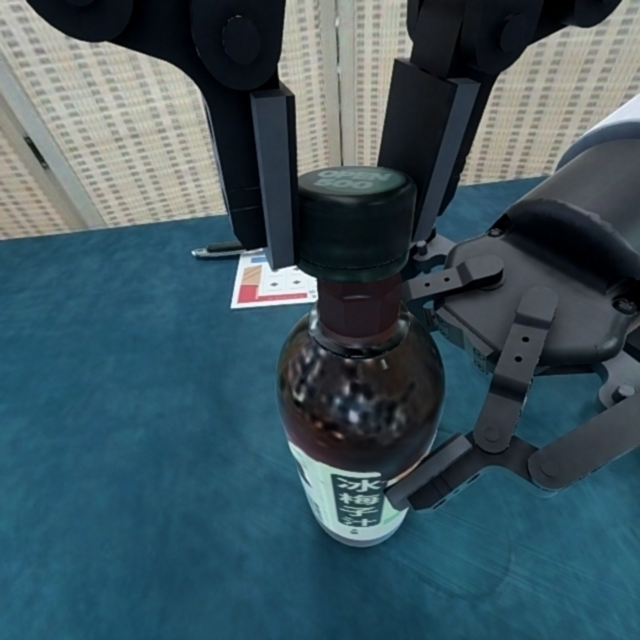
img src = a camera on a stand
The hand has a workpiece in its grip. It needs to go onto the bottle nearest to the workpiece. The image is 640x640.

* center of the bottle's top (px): (357, 273)
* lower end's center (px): (349, 255)
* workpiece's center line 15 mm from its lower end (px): (350, 196)
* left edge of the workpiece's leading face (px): (293, 255)
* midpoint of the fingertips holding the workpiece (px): (340, 214)
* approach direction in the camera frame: [0.09, 0.68, 0.73]
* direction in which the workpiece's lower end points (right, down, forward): [0.04, 0.80, 0.60]

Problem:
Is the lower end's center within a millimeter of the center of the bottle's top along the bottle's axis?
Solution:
no
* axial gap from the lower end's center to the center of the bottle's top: 7 mm
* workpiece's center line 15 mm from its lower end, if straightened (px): (348, 201)
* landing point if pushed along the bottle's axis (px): (350, 275)

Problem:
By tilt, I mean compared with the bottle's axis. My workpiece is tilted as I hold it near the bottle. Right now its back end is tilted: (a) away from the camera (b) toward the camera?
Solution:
a

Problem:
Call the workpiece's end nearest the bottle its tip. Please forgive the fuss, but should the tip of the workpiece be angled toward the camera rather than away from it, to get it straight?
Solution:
No

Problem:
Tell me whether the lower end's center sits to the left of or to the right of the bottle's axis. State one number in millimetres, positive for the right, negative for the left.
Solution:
-2

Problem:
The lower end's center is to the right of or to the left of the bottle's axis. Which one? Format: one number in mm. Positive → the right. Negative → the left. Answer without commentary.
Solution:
-2

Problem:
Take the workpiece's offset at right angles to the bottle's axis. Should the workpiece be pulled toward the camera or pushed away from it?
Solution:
pushed
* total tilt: 11°
